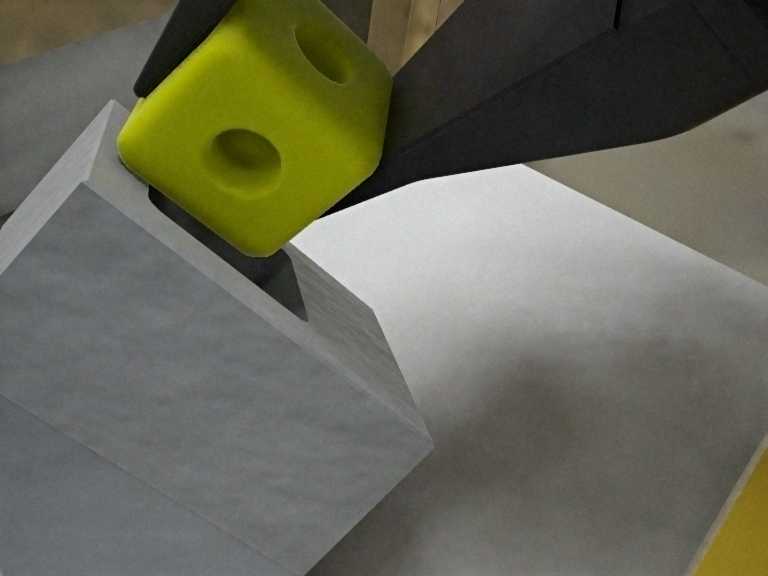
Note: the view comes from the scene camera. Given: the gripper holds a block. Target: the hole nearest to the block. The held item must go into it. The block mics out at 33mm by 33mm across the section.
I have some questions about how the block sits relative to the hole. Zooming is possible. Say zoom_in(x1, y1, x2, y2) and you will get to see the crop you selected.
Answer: zoom_in(0, 0, 460, 460)
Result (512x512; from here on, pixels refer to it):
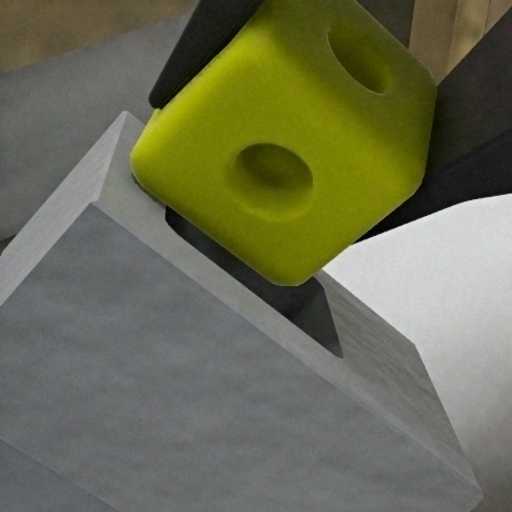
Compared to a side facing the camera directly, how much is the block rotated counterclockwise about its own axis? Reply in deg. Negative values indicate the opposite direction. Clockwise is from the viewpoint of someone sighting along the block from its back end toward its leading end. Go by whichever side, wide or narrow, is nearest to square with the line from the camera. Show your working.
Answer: Across its leading end, its midline runs from (148, 120) to (303, 240)
Square to the camera, that would run from (158, 109) to (296, 252)
So it's rolled about 14° counterclockwise
=> +14
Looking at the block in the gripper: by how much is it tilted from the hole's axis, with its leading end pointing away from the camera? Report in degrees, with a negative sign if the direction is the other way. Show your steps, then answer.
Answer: If it were straight, the block would be seen about 79° from end-on
It's seen about 55° from end-on
Its back end leans 79 - 55 = 24° toward the camera, so its leading end points away from the camera
=> +24
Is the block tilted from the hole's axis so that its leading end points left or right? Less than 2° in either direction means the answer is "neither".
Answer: left
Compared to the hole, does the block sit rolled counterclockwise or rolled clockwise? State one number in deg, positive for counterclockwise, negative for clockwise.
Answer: +1
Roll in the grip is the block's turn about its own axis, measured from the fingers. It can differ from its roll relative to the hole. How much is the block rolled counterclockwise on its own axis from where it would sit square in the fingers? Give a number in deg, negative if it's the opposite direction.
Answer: +2
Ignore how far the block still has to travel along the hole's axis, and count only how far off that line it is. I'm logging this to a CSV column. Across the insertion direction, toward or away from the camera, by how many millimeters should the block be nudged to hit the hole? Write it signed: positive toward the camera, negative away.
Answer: 3.1
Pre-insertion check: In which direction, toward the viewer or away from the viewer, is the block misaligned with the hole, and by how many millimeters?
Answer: Away from the viewer, 3.1 mm
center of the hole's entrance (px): (254, 257)
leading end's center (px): (229, 182)
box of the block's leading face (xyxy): [117, 72, 318, 301]
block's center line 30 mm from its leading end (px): (348, 69)
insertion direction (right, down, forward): [-0.69, 0.71, 0.16]
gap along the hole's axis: 6.0 mm
